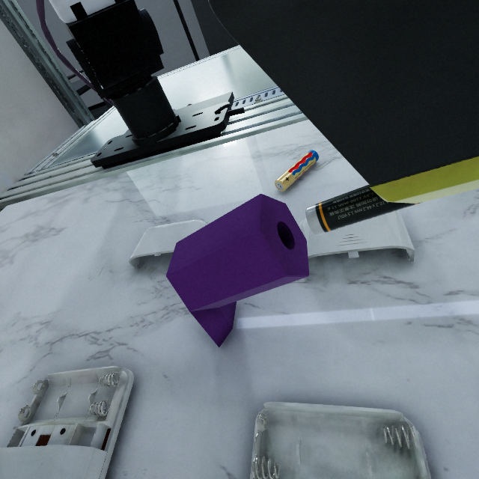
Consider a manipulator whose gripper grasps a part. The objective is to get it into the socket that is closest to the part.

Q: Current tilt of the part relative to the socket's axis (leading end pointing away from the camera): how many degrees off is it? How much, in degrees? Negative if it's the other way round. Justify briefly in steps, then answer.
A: If it were straight, the part would be seen about 71° from end-on
It's seen about 77° from end-on
Its rear end leans 77 - 71 = 6° away from the camera, so its leading end points towards the camera
=> -6

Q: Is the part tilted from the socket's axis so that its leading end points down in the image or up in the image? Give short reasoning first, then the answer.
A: Leading end at [310, 221]
20 mm back along its center line: [372, 201]
If it were straight, that would be at [368, 194]
The difference has a component of 6.9 px down in the image
At about 3.29 px/mm, that's 6.9 / 3.29 = 2.1 mm
Its rear end leans asin(2.1 / 20) = 6° that way, so its leading end points up in the image
=> Up

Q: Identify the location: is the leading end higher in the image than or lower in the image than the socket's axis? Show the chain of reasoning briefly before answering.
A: Leading end at [310, 221], socket at [286, 235]
Gap along the axis ≈ 10.8 mm
Pushed straight in, it lands at [283, 234]
Its miss has a component of 2.2 px up in the image
Scale that way ≈ 2.75 px/mm
Offset = 2.2 / 2.75 = 0.8 mm
=> Higher

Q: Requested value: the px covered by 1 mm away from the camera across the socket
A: 1.1

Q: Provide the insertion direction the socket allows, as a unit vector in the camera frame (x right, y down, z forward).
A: [-0.75, 0.38, 0.54]

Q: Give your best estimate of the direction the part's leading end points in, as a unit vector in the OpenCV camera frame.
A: [-0.83, 0.29, 0.47]

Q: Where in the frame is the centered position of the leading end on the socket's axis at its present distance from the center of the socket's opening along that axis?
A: [312, 223]
